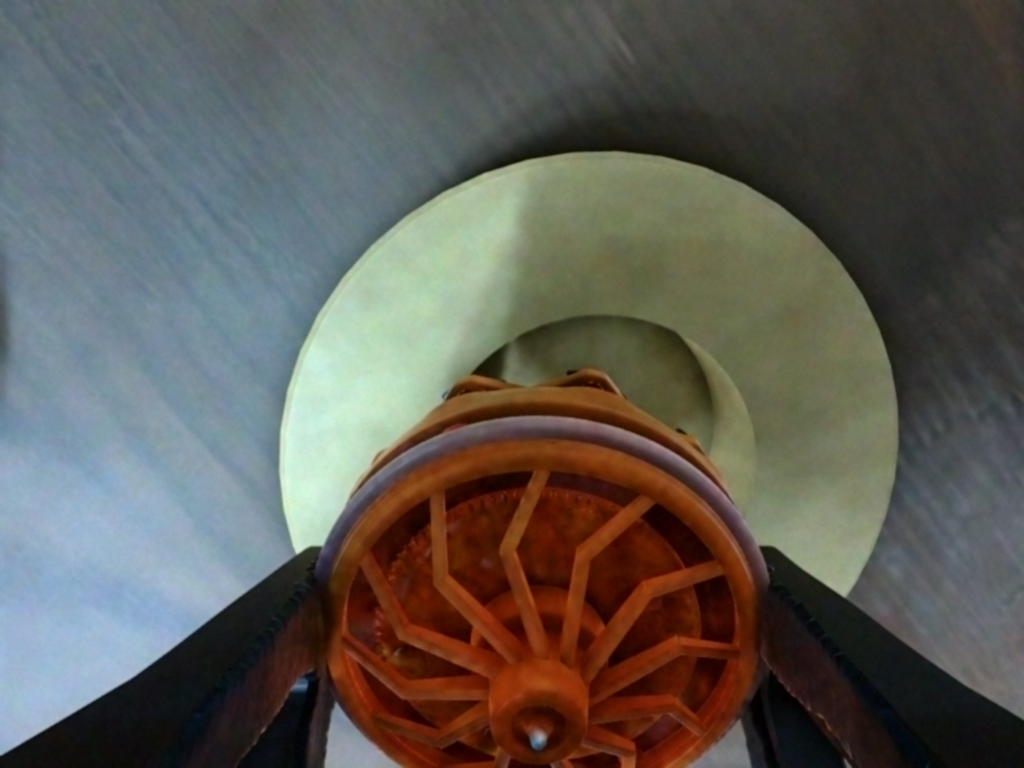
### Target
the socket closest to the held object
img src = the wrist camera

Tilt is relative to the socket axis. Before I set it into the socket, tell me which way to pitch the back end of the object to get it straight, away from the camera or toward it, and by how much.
Toward the camera by 3.5°

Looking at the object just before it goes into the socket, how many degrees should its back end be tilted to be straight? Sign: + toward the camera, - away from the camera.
+3.5°

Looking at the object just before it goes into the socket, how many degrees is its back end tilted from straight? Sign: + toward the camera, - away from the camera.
-3.5°

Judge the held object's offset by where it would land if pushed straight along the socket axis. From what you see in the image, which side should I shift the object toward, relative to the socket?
The right

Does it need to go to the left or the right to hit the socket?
right

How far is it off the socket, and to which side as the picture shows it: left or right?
10.6 mm to the left

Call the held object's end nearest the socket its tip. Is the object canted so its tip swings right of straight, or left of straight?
Right

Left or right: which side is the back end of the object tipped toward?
Left
